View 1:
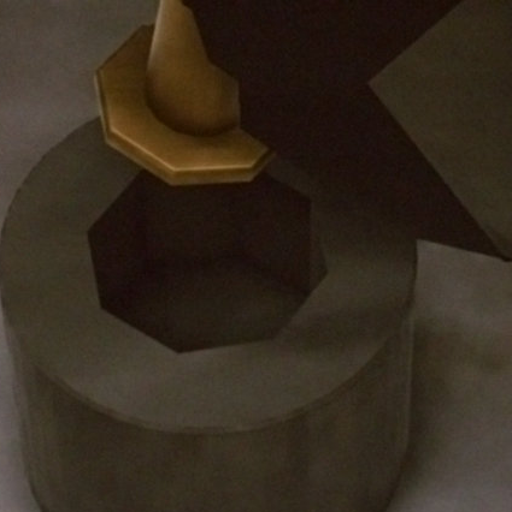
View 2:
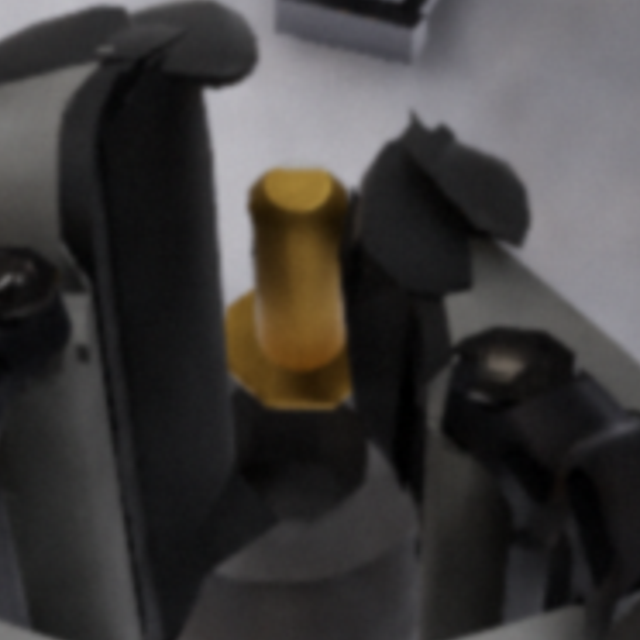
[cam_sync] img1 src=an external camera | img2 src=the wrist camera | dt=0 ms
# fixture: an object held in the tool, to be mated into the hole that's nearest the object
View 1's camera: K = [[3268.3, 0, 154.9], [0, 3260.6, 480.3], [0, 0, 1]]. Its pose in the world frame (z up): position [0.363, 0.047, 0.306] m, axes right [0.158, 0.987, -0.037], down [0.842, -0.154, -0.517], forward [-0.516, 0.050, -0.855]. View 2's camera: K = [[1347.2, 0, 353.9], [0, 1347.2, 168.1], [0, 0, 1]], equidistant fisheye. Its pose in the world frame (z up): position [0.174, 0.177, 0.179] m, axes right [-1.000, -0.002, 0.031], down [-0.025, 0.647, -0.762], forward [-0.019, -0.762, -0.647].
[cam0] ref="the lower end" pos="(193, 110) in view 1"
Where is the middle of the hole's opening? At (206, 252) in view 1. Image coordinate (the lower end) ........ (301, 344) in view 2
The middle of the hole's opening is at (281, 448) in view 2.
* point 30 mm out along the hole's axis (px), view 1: (198, 61)
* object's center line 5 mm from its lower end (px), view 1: (201, 76)
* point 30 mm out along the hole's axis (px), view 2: (278, 283)
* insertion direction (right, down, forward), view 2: [-0.03, 0.76, 0.65]
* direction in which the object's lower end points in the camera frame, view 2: [-0.02, 0.64, 0.77]
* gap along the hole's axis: 20 mm
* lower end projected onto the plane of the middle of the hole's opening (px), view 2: (301, 447)
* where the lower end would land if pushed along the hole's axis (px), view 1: (199, 232)
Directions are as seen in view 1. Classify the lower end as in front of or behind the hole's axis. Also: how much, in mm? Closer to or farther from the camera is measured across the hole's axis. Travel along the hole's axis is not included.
behind, 3 mm
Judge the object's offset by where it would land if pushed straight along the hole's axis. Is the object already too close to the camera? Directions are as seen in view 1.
No
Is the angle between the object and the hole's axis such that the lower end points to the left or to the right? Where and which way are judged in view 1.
left
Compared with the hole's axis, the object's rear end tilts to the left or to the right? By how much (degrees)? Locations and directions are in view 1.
right, 10°
